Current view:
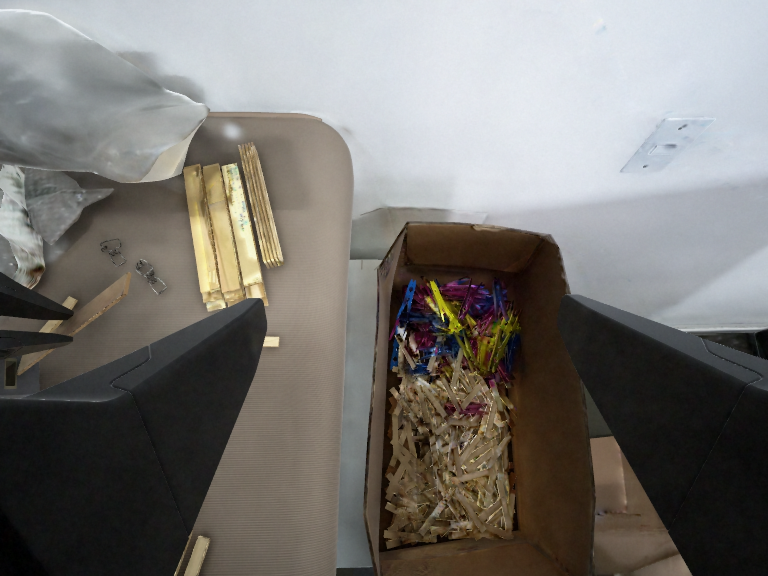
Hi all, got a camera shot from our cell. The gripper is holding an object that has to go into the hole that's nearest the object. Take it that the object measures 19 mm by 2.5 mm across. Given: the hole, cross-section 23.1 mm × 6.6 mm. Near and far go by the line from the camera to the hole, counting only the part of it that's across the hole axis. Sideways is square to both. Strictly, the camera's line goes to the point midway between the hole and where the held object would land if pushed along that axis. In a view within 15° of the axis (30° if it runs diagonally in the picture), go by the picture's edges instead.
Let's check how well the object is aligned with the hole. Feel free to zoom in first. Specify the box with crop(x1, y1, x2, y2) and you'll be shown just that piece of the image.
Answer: crop(0, 330, 100, 430)
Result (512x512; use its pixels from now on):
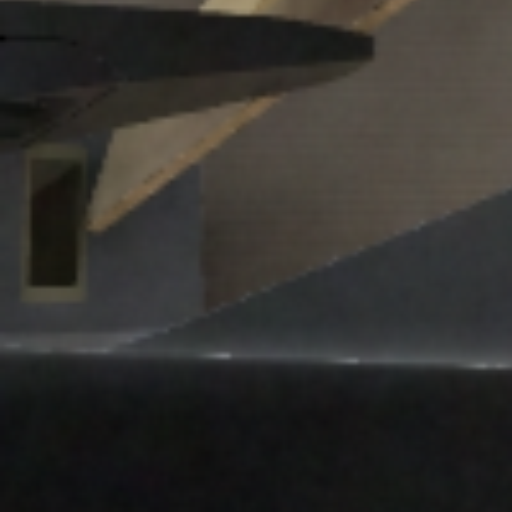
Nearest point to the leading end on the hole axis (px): [86, 199]
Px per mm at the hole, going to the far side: 6.6
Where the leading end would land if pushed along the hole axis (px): [77, 200]
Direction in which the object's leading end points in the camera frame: [-0.82, 0.42, 0.39]
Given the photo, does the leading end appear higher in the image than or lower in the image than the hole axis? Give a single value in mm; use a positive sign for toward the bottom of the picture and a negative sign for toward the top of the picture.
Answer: -1
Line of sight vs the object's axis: 25.4°
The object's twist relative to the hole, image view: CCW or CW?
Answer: CW
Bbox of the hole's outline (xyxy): [27, 158, 80, 286]
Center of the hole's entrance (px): [54, 221]
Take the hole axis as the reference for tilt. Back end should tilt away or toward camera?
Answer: away
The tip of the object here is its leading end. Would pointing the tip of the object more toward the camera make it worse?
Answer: No
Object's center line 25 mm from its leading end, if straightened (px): [193, 118]
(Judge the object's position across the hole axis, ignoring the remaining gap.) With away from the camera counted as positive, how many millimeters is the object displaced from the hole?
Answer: 5 mm
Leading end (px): [108, 178]
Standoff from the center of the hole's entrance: 10 mm
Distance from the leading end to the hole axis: 5 mm
